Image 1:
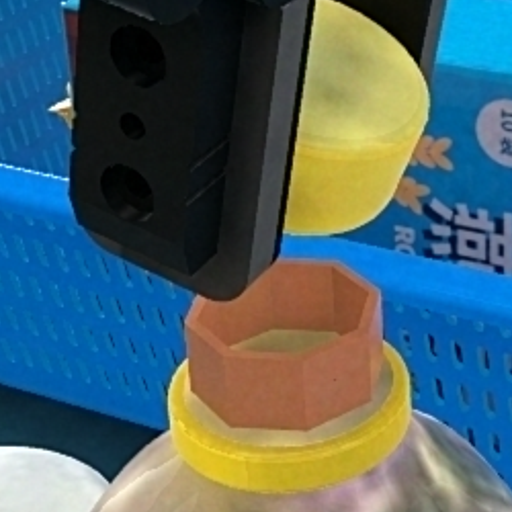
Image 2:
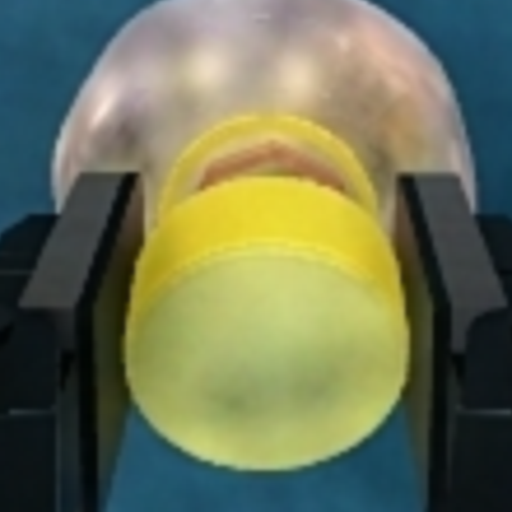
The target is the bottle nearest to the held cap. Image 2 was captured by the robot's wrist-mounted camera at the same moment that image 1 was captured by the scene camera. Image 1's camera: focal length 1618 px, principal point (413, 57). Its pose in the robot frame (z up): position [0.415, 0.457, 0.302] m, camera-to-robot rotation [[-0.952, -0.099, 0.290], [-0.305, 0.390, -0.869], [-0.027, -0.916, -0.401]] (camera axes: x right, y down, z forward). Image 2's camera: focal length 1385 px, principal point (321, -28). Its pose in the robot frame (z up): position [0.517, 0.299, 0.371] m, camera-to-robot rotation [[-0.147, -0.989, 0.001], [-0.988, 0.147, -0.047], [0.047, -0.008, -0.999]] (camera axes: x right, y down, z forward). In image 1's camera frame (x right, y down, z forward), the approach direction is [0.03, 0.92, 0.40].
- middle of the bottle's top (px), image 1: (283, 306)
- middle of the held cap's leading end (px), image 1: (273, 151)
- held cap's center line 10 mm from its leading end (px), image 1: (299, 85)
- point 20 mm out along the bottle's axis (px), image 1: (273, 159)
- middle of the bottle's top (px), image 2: (268, 244)
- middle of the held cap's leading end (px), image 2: (266, 284)
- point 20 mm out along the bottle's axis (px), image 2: (270, 278)
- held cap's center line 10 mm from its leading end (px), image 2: (267, 342)
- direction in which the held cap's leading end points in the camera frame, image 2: [-0.04, -0.41, 0.91]
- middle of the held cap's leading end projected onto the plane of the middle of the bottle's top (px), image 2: (265, 247)
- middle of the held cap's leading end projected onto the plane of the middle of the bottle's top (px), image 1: (284, 308)

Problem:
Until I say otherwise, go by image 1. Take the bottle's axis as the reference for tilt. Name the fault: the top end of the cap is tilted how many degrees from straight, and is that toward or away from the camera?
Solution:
14 degrees toward the camera

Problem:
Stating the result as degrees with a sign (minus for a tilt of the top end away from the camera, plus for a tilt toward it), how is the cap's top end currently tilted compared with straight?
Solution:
+14°

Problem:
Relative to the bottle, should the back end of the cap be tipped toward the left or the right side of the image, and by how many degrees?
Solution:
Toward the left side, 20 degrees
